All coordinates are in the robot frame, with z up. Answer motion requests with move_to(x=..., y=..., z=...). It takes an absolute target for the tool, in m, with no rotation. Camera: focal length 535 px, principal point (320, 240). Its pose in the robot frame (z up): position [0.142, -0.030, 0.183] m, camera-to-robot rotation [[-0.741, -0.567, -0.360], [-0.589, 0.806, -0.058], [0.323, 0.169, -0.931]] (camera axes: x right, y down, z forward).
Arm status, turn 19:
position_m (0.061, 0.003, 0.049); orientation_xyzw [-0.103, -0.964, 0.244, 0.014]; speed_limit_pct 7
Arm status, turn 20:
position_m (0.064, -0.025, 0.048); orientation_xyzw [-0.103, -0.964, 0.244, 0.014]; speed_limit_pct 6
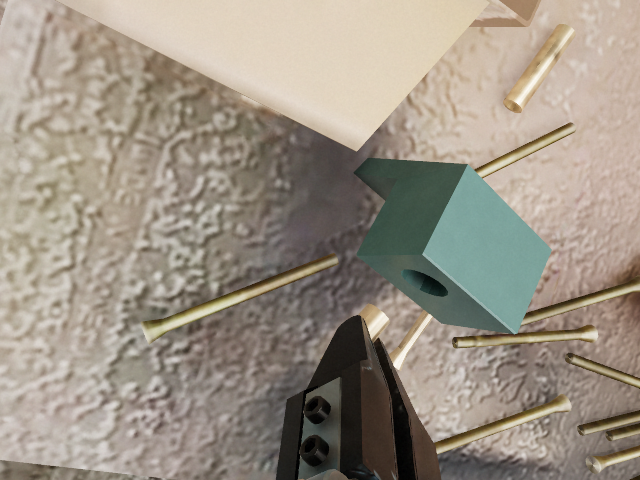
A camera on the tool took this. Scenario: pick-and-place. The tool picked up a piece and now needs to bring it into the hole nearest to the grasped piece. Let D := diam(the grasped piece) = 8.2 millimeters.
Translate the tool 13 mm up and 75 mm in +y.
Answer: move_to(x=0.064, y=0.050, z=0.061)

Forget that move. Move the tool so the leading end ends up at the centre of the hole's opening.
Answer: move_to(x=0.063, y=-0.039, z=0.056)
